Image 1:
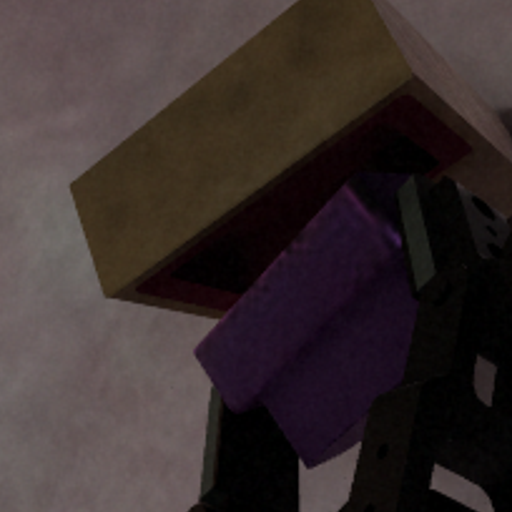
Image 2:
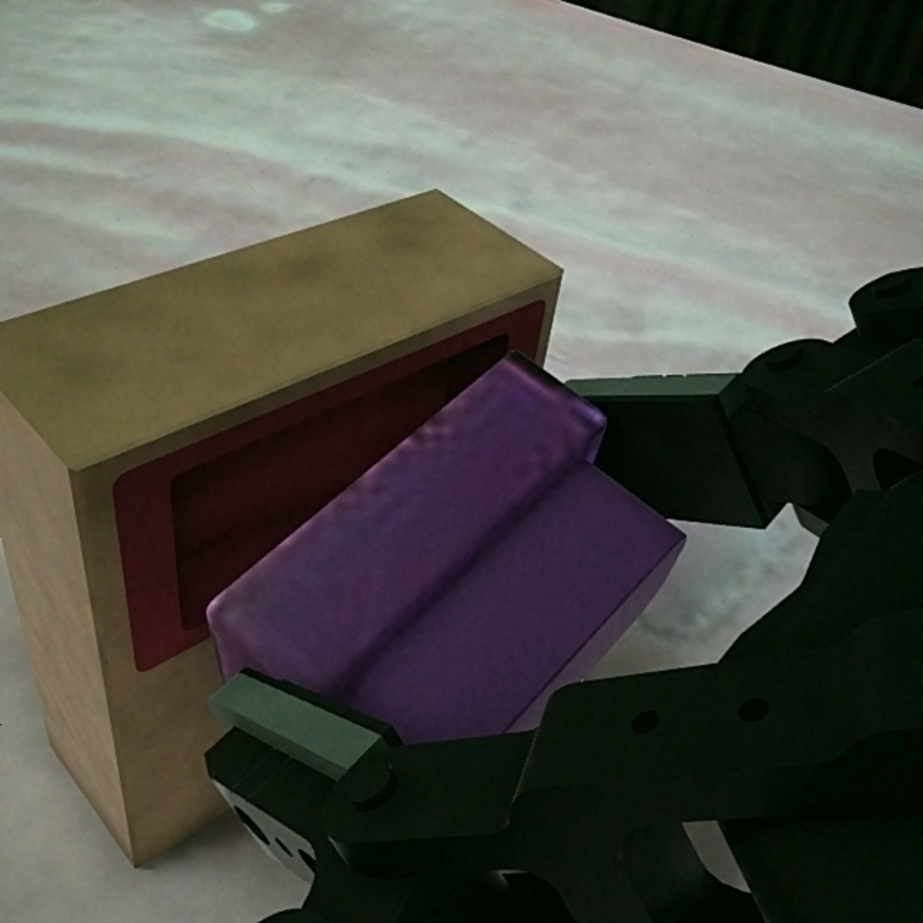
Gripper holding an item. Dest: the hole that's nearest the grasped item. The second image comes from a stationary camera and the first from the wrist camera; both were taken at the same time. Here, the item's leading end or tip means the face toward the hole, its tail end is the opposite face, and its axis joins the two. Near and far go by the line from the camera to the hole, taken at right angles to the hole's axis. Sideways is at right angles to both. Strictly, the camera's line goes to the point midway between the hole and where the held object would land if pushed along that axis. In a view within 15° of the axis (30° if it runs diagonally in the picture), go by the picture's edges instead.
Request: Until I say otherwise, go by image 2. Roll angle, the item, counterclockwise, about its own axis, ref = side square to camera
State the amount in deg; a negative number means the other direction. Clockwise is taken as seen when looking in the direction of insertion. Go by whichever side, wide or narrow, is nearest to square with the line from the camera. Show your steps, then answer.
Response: Across its leading end, its midline runs from (215, 657) to (505, 405)
Square to the camera, that would run from (237, 680) to (504, 364)
So it's rolled about 25° clockwise
Answer: -25

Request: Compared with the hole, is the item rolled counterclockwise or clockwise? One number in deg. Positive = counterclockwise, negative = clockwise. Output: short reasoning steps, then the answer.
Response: Across its leading end, its midline runs from (215, 657) to (505, 405)
Matched to the hole, that would run from (214, 636) to (498, 428)
So it's rolled about 11° counterclockwise
Answer: 11

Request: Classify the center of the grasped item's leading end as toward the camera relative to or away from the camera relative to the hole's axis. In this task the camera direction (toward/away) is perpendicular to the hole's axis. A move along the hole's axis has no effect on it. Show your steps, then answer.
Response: Image 2: leading end at (373, 519), hole at (353, 476)
Image 1: leading end at (306, 263), hole at (307, 218)
Let g be the gap along the axis, d the offset away from image 2's camera, and s the offset downward in image 2
s ≈ 3.0 mm
In image 2 it looks 6.8 mm out along the axis: 0.83 g + 0.56 d - 0.01 s = 6.8
In image 1 it looks -4.6 mm across the axis (right is positive): 0.84 d - 0.55 s = -4.6
Solving: g = 10.6 mm, d = -3.5 mm
Answer: toward

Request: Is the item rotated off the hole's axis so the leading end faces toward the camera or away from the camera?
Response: toward

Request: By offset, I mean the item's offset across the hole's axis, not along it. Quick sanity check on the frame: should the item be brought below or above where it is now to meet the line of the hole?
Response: Above
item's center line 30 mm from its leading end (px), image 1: (380, 364)
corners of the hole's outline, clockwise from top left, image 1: (166, 276), (384, 120), (442, 163), (246, 296)
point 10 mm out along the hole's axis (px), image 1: (322, 252)
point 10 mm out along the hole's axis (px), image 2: (392, 511)
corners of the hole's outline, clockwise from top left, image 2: (168, 477), (510, 330), (484, 475), (182, 634)
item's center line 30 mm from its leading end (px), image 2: (522, 645)
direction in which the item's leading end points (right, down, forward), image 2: [-0.75, -0.59, 0.31]
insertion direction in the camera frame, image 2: [-0.67, -0.55, 0.51]
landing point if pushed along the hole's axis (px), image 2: (331, 481)
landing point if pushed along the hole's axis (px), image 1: (290, 227)

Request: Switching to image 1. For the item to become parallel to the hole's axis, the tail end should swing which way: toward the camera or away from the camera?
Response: toward
